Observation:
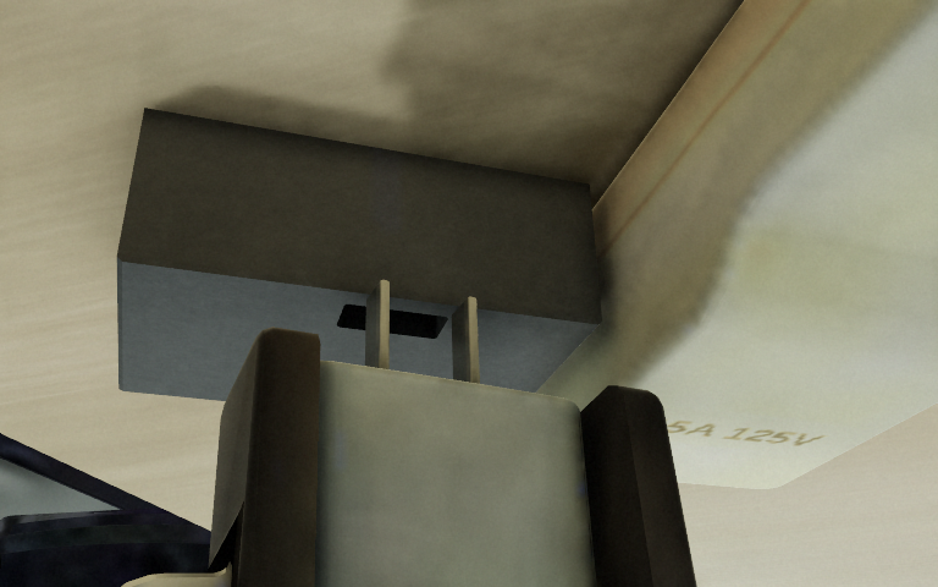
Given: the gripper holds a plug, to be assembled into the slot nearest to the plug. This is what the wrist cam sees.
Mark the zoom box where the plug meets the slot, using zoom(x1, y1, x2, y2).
zoom(130, 37, 680, 587)
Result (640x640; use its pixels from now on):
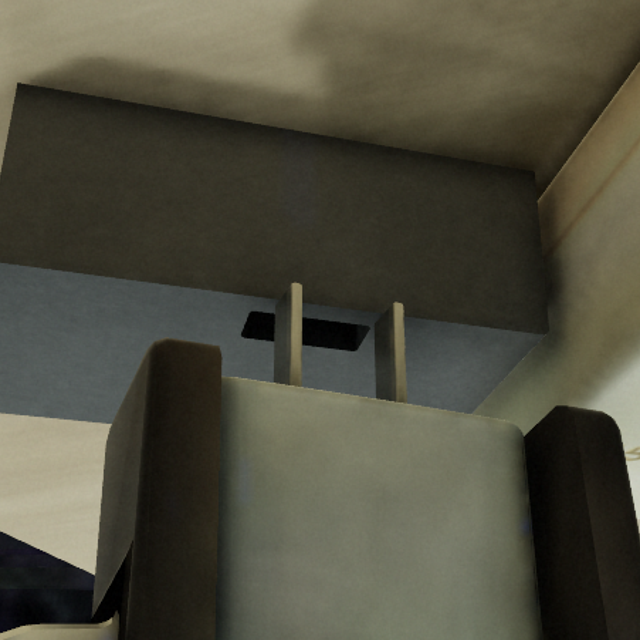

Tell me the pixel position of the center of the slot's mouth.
x=305, y=331

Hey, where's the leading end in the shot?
x=339, y=303

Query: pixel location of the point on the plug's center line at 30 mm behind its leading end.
x=340, y=558

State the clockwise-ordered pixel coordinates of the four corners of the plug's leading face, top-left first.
x=292, y=279, x=405, y=302, x=383, y=325, x=273, y=304

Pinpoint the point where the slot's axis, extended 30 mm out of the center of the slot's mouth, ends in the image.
x=299, y=572

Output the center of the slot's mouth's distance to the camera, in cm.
13.9 cm

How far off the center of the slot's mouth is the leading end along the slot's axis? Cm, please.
0.10 cm

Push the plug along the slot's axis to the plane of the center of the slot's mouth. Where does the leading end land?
x=339, y=296

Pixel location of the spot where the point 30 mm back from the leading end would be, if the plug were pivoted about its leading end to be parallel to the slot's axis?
x=337, y=558

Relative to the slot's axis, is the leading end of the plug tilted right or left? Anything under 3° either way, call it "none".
none

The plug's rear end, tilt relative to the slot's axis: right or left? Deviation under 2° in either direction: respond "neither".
neither

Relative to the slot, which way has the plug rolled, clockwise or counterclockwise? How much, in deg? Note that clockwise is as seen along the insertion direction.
clockwise, 8°

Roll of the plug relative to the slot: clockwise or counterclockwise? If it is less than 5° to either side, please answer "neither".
clockwise

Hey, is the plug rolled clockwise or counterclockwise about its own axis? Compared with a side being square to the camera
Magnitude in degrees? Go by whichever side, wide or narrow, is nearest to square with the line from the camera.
clockwise, 23°

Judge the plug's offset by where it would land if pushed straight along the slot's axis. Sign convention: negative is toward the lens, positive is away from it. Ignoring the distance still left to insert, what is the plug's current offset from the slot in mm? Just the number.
-9.3

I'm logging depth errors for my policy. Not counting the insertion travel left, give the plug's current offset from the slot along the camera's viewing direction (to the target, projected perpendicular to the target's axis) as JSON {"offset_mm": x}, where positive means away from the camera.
{"offset_mm": -9.3}

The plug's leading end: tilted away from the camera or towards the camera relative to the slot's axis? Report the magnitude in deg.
0°

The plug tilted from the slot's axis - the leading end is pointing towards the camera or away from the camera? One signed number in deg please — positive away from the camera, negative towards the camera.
0

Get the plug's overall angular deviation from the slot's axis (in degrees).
1°
